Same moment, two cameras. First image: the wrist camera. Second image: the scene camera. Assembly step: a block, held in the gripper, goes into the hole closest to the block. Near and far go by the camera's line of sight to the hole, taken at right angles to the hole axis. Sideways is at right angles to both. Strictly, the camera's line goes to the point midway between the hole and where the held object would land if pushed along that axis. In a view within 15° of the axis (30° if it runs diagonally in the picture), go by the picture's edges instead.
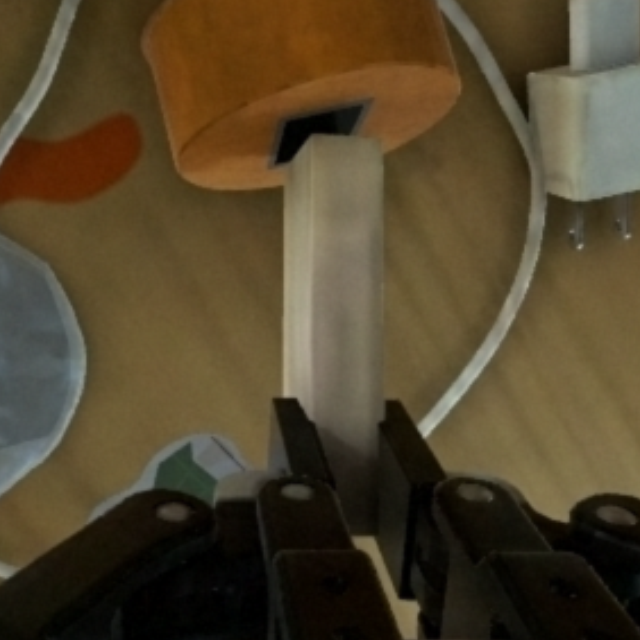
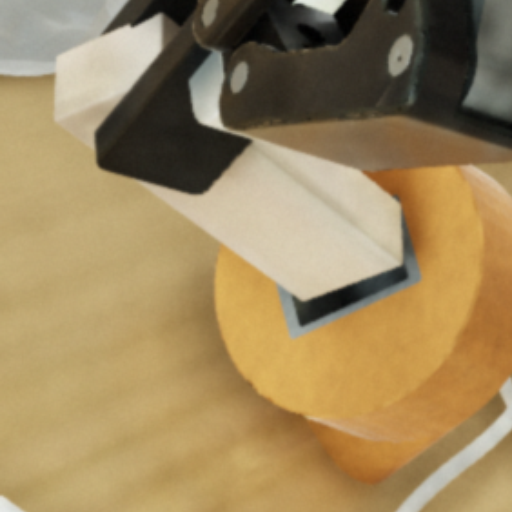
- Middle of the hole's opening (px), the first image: (316, 136)
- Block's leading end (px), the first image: (330, 153)
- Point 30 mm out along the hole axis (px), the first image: (352, 273)
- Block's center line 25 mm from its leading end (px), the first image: (330, 275)
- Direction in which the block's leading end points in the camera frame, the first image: [0.01, -1.00, 0.08]
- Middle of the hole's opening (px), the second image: (344, 267)
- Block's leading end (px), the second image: (352, 253)
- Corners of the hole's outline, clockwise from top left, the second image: (281, 256), (388, 206), (409, 278), (300, 327)
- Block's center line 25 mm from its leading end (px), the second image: (276, 195)
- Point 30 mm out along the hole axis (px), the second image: (266, 228)
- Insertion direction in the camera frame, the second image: [0.44, 0.21, 0.87]
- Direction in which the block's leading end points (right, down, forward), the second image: [0.53, 0.41, 0.75]
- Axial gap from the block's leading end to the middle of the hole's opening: 5.8 mm
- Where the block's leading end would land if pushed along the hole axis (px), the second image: (366, 260)
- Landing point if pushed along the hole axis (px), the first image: (323, 126)

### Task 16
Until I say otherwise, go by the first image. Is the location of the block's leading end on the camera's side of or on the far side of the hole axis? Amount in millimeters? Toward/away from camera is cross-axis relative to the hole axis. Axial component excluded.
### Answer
4.6 mm to the camera's side

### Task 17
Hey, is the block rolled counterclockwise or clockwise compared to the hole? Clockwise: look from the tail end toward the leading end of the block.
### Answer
Clockwise

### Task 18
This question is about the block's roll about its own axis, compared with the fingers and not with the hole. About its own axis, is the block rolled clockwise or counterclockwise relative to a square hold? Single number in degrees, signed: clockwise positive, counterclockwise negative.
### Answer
5.8

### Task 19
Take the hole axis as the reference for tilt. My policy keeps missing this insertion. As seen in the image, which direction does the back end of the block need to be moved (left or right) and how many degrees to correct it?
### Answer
Right, 14.1 degrees

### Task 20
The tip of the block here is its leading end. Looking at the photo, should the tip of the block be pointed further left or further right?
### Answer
It should be pointed further left.

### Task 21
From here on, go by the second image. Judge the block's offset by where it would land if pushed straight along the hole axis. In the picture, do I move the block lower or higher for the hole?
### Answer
Move it lower in the picture.

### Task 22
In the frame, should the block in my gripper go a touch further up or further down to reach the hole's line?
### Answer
down

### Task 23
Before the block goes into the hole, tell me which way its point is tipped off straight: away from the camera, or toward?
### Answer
Toward

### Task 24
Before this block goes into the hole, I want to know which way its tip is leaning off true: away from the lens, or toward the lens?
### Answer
Toward the lens
